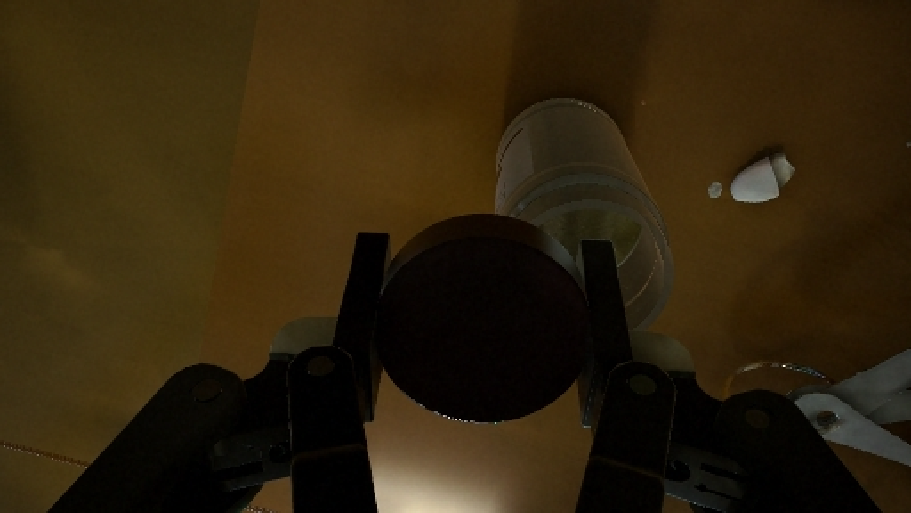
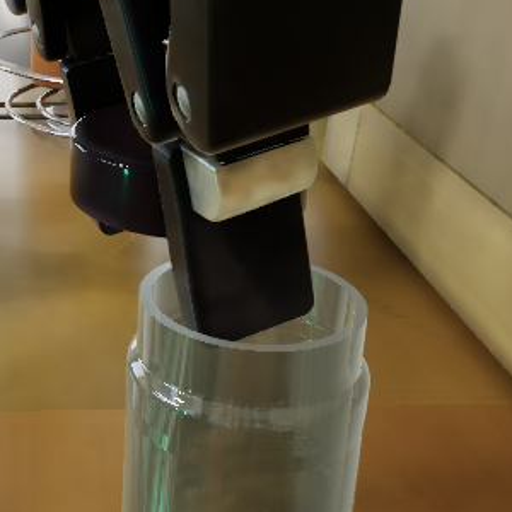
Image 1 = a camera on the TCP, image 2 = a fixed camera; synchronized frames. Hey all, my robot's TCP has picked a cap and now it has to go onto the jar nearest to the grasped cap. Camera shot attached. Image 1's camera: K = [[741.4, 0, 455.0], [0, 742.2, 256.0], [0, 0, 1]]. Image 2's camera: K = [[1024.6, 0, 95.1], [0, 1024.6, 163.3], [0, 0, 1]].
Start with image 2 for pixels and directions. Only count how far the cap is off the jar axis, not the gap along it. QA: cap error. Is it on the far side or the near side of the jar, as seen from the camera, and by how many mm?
Far side, 20 mm
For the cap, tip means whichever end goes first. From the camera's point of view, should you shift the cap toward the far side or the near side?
The near side
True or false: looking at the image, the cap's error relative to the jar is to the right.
False
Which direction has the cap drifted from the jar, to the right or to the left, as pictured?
It has drifted to the left.
